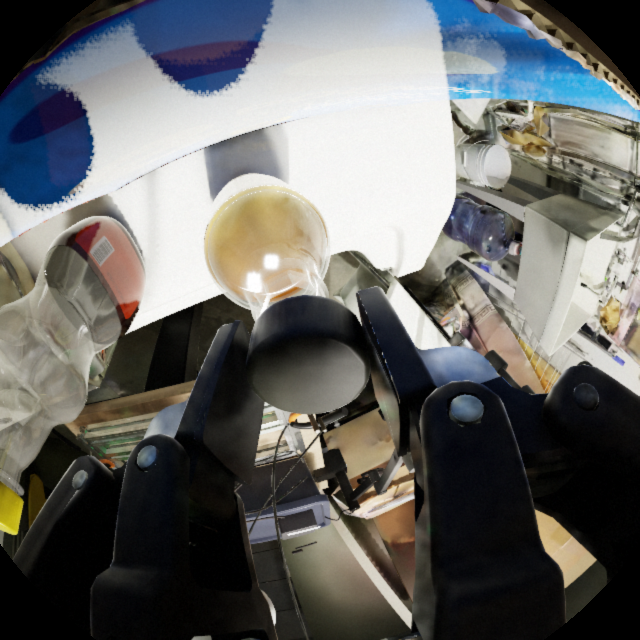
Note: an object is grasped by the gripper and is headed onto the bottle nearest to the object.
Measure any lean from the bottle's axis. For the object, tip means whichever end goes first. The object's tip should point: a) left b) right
a

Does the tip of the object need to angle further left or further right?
Further left

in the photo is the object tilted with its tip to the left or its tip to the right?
right

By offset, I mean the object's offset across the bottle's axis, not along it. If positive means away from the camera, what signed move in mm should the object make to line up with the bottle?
+3 mm

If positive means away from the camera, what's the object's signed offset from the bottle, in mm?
-3 mm
